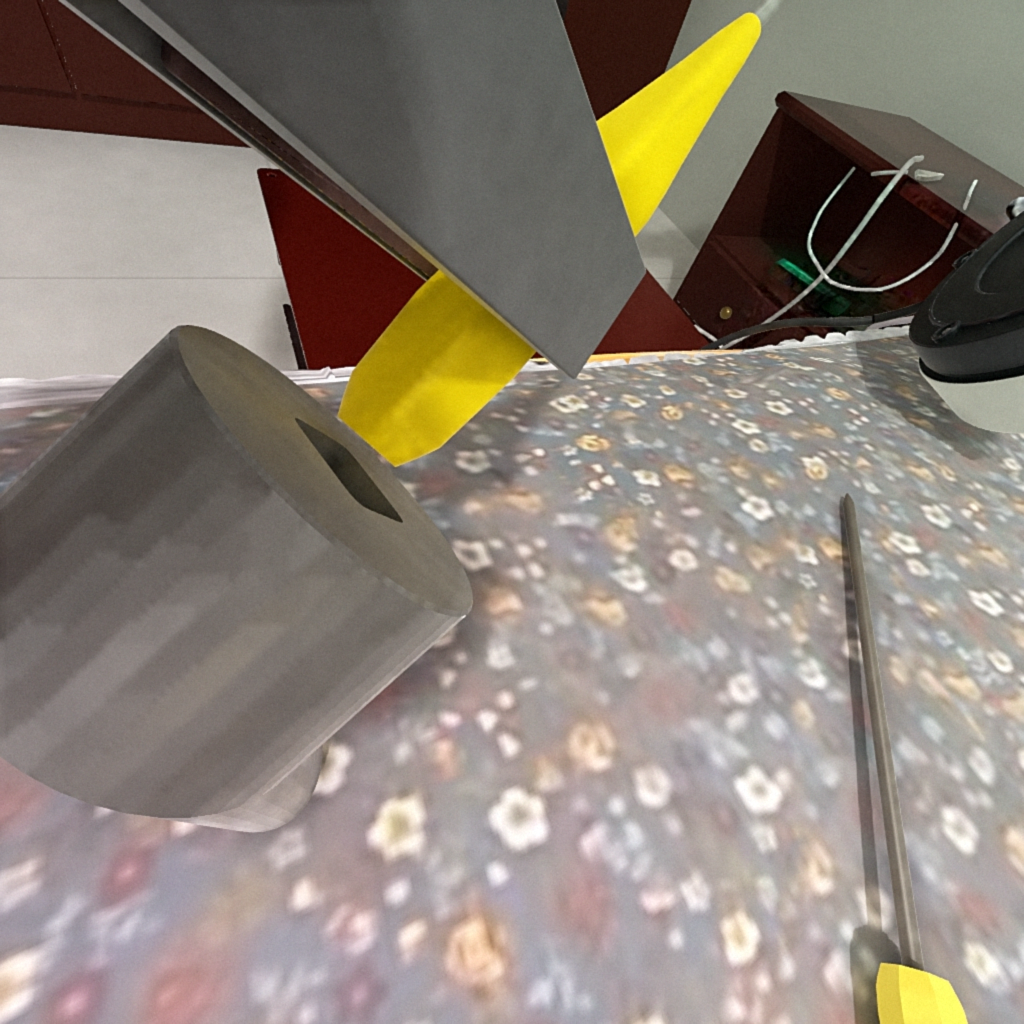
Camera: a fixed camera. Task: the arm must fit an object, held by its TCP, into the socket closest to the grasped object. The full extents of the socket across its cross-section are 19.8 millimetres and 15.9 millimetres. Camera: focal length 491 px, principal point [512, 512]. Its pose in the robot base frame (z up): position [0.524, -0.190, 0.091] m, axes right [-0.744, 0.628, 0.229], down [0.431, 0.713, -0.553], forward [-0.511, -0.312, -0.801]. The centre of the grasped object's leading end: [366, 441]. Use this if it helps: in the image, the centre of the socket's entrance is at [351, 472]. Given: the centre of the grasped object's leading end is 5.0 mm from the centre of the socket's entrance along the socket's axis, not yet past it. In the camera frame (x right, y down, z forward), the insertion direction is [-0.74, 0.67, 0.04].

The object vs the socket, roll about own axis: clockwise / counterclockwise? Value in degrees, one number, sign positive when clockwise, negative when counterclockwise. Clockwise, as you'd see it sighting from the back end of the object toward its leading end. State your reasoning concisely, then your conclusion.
Across its leading end, its midline runs from [343, 421] to [386, 459]
Matched to the socket, that would run from [349, 427] to [380, 454]
So it's rolled about 19° clockwise
Final answer: 19

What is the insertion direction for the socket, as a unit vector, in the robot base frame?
[0.82, 0.00, -0.57]

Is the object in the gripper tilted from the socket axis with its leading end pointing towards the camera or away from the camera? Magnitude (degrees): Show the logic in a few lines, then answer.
If it were straight, the object would be seen about 81° from end-on
It's seen about 90° from end-on
Its back end leans 90 - 81 = 9° away from the camera, so its leading end points towards the camera
Final answer: towards, 9°

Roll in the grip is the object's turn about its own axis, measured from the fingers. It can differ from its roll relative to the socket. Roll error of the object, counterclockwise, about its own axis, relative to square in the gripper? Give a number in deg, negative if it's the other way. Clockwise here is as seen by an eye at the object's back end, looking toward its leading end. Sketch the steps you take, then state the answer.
Across its leading end, its midline runs from [343, 421] to [386, 459]
Square in the fingers, that would run from [348, 426] to [381, 455]
So it's rolled about 16° clockwise
Final answer: -16

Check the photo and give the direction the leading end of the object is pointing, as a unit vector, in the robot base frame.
[0.86, 0.15, -0.49]

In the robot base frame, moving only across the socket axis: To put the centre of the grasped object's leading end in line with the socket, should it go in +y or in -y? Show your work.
Move down in the image ≈ 1.9 mm, along [-0.32, 0.82, -0.47]
Move away from the camera ≈ -0.9 mm, along [-0.47, -0.57, -0.68]
y: 1.9 × 0.82 + -0.9 × -0.57 = 2.1 mm
Final answer: +y

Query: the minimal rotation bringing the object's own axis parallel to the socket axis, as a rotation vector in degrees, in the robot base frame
[-5, 5, -7]

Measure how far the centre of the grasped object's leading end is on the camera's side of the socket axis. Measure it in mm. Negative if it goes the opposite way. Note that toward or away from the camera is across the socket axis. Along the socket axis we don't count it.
-0.9

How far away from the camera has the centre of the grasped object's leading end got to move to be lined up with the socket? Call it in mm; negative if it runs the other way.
-0.9

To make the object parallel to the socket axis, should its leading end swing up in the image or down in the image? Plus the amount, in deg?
up, 4°

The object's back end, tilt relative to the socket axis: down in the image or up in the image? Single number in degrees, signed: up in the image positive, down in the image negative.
4

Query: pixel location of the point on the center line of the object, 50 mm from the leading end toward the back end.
[567, 225]

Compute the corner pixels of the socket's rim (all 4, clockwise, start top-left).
[288, 412], [346, 447], [407, 525], [357, 504]

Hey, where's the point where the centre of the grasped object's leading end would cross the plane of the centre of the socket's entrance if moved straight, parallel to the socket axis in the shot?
[343, 462]

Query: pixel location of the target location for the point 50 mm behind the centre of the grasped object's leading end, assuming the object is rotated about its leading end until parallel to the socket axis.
[598, 227]
